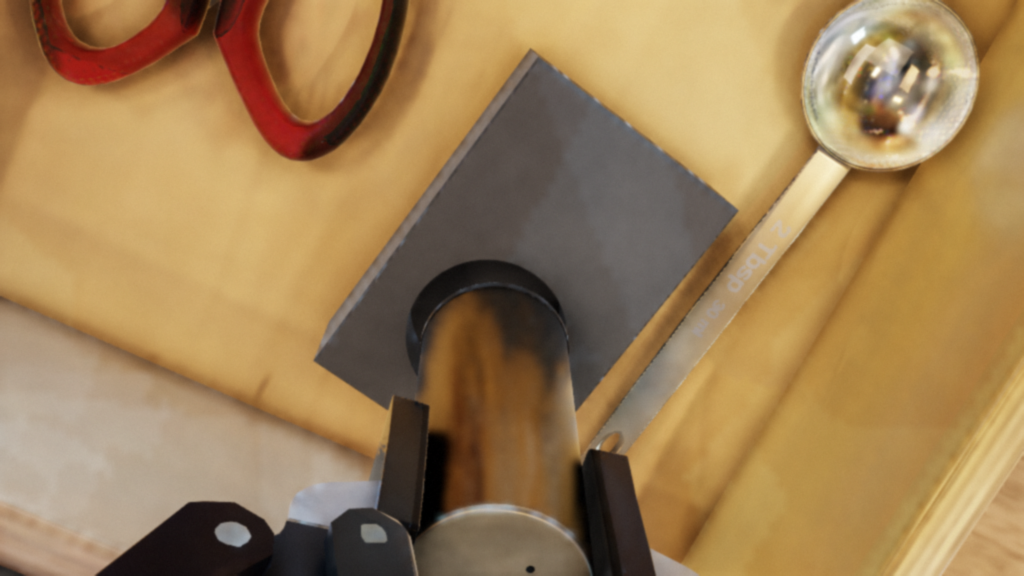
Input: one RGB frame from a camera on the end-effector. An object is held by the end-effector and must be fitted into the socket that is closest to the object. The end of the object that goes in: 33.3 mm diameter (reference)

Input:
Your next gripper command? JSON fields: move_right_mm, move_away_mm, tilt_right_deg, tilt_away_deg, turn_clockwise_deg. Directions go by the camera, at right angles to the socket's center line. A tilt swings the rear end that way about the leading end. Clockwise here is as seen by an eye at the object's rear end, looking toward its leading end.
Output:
{"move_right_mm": -1.7, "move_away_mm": 3.0, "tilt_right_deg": 1, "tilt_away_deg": -10, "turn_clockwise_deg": 0}
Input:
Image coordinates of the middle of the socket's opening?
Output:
(486, 337)
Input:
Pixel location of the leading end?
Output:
(494, 348)
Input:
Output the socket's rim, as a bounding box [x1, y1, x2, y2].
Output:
[405, 259, 566, 412]
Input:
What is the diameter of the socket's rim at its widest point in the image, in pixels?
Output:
162
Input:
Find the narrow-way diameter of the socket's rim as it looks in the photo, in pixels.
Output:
152
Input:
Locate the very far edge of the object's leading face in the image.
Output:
(498, 411)
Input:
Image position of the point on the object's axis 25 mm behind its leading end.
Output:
(495, 408)
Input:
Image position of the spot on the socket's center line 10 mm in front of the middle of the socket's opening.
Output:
(487, 351)
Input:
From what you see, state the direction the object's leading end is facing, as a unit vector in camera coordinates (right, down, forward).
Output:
[-0.02, -0.43, 0.90]
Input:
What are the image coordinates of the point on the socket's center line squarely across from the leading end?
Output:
(487, 361)
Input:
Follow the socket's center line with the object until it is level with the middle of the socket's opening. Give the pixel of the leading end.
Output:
(492, 325)
